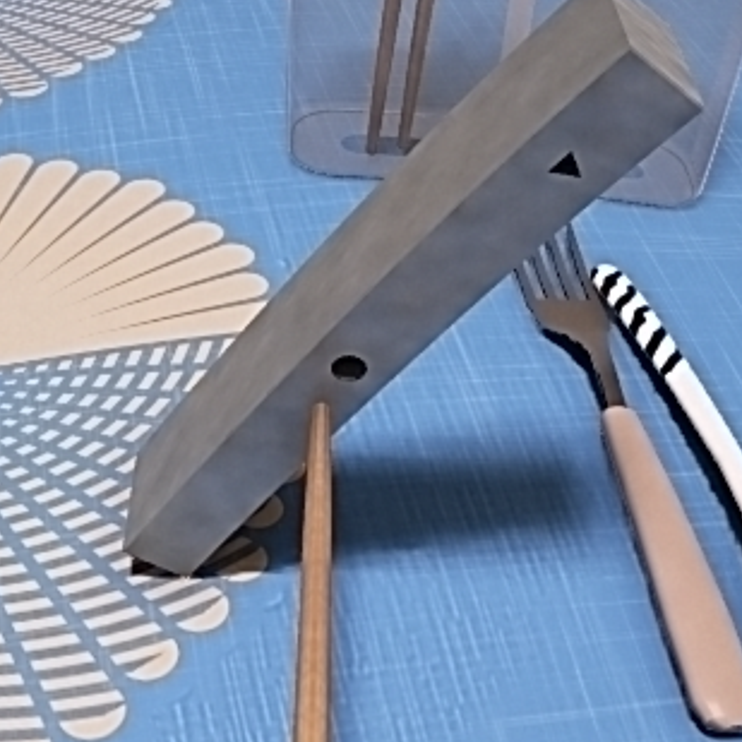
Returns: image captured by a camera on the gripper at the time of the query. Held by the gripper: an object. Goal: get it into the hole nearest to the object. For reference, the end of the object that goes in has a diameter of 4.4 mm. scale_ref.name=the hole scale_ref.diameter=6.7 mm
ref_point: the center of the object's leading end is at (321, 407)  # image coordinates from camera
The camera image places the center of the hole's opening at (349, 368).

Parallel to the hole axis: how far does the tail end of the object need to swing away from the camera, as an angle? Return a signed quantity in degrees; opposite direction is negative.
5
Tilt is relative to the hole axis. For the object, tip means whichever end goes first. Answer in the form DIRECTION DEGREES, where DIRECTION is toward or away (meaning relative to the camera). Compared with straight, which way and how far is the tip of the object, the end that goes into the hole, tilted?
away 5
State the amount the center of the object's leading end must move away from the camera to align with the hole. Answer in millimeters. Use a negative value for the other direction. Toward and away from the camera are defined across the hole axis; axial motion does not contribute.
-10
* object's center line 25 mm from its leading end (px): (318, 490)
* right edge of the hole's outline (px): (367, 369)
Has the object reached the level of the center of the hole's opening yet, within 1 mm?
yes
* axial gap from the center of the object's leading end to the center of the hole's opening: 0 mm
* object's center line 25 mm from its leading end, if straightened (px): (318, 498)
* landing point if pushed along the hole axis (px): (321, 406)
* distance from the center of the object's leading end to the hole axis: 11 mm
